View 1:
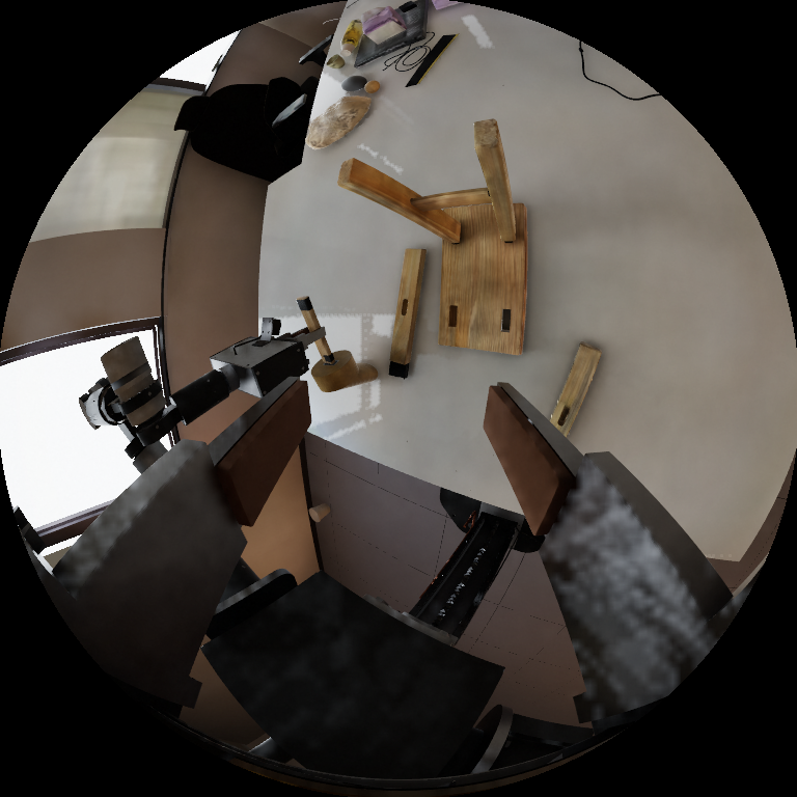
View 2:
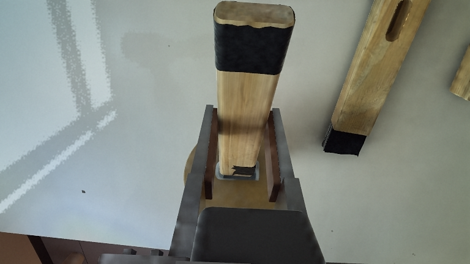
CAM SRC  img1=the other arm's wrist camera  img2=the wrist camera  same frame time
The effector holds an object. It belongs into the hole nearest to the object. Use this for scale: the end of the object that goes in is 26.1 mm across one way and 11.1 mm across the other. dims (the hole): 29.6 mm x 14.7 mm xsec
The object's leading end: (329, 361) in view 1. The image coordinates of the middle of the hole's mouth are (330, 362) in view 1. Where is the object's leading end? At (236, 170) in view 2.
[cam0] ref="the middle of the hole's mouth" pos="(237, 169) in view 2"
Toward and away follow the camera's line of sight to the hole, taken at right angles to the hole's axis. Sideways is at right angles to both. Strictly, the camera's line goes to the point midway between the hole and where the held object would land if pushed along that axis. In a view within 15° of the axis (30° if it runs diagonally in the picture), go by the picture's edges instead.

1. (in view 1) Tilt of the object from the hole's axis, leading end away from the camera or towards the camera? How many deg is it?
Away, 8°

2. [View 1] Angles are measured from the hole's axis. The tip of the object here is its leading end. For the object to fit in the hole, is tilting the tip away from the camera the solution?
No

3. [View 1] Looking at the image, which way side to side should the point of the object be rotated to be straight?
Right

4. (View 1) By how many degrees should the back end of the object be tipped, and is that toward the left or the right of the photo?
3°, toward the left.

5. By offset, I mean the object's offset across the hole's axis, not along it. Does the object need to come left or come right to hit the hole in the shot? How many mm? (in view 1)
Right, 1.4 mm

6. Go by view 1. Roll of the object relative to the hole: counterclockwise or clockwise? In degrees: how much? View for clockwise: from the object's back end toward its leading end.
0°

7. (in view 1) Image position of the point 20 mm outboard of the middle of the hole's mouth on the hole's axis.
(326, 354)

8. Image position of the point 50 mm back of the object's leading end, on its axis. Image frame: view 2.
(239, 139)

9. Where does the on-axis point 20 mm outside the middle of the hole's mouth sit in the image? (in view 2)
(234, 158)

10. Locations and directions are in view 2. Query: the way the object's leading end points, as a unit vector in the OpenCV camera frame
[-0.04, 0.50, 0.87]

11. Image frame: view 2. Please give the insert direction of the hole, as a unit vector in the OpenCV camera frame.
[0.10, 0.53, 0.84]

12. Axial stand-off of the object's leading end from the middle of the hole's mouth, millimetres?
3.1 mm

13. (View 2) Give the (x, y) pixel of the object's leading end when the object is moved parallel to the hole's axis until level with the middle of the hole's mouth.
(236, 171)

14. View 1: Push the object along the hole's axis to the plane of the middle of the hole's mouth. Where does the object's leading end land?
(330, 363)

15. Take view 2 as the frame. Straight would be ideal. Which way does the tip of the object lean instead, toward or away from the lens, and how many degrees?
Away from the lens, 4°

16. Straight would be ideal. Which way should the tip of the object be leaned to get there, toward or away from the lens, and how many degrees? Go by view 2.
Toward the lens, 4°

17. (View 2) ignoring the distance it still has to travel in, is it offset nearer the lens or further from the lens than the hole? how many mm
nearer the lens, 1.4 mm

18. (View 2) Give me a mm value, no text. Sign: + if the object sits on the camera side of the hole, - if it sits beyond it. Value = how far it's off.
1.4
